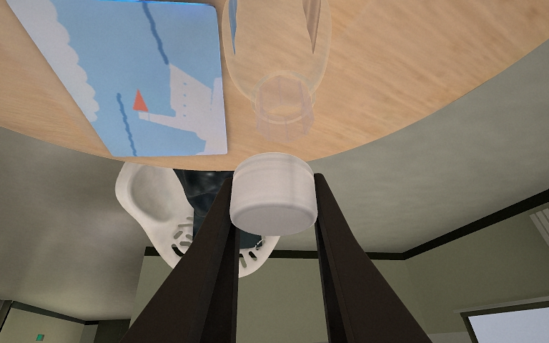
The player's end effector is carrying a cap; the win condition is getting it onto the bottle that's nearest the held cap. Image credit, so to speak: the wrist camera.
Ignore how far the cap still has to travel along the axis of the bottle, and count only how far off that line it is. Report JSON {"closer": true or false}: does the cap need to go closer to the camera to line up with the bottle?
{"closer": true}
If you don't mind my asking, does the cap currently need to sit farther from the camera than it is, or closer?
closer
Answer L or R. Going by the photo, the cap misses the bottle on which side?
L
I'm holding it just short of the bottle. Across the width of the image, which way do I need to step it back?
To the right.
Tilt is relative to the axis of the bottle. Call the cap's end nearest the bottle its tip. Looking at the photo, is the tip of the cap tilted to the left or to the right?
To the right.
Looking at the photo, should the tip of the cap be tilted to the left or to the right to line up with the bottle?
To the left.
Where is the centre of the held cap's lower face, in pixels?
[273, 173]
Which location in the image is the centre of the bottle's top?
[285, 124]
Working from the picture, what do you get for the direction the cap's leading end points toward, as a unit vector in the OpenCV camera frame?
[0.00, -0.84, 0.55]
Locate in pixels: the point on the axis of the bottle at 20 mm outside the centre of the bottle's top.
[288, 159]
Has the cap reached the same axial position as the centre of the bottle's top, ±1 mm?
No
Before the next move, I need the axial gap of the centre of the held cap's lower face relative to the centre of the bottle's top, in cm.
2.52 cm
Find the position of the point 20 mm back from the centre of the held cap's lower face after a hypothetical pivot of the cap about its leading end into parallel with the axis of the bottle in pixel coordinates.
[276, 218]
